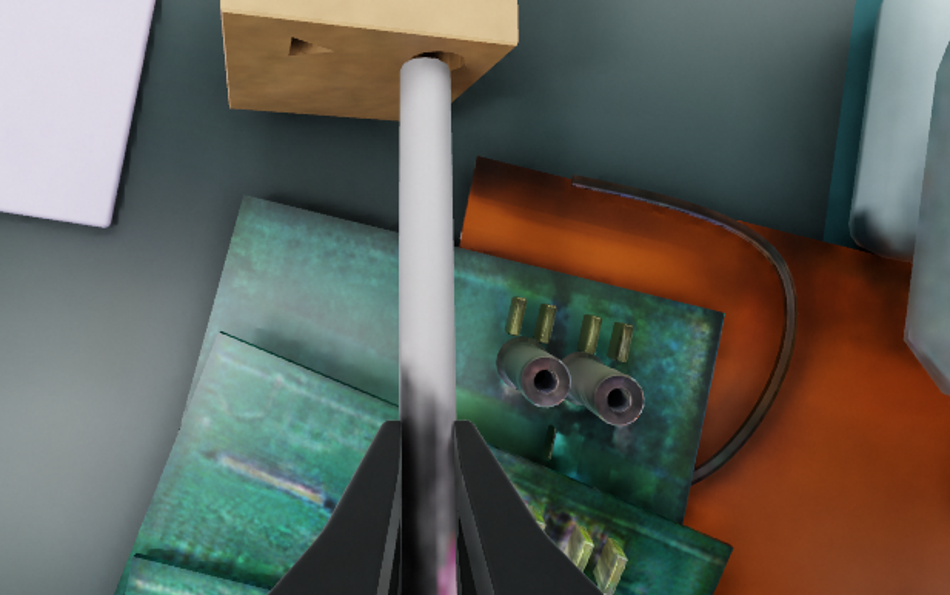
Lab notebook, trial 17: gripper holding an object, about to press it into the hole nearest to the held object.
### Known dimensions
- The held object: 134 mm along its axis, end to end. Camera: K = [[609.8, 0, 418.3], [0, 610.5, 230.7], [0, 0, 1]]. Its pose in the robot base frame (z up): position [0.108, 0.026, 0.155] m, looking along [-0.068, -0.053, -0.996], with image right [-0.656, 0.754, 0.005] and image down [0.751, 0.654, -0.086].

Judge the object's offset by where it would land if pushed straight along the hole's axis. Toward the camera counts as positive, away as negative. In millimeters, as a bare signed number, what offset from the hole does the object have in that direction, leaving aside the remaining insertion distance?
1.8
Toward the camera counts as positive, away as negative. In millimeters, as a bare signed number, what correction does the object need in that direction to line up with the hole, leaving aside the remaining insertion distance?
-1.8
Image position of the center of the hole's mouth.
[437, 62]
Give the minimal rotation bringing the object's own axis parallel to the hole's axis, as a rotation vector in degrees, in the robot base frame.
[-6, 6, 0]
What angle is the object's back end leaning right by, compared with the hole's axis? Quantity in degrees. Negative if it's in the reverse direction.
0
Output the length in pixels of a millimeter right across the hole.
4.9
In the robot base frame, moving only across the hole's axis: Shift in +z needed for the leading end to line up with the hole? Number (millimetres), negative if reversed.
-1.8
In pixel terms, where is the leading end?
[425, 68]
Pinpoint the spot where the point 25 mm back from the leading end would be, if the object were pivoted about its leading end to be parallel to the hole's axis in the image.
[425, 192]
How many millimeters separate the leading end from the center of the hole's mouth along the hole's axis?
1.9 mm
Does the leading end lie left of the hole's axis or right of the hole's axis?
left
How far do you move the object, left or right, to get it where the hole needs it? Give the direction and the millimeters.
2.4 mm right
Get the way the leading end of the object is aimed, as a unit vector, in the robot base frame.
[-0.74, -0.65, -0.15]
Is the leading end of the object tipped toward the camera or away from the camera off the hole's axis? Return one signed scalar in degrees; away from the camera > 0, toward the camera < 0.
9
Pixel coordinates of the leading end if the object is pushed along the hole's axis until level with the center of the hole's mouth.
[425, 58]
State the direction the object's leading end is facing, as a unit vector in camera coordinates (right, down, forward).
[0.00, -0.97, 0.23]
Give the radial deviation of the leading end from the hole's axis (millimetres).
3.1 mm
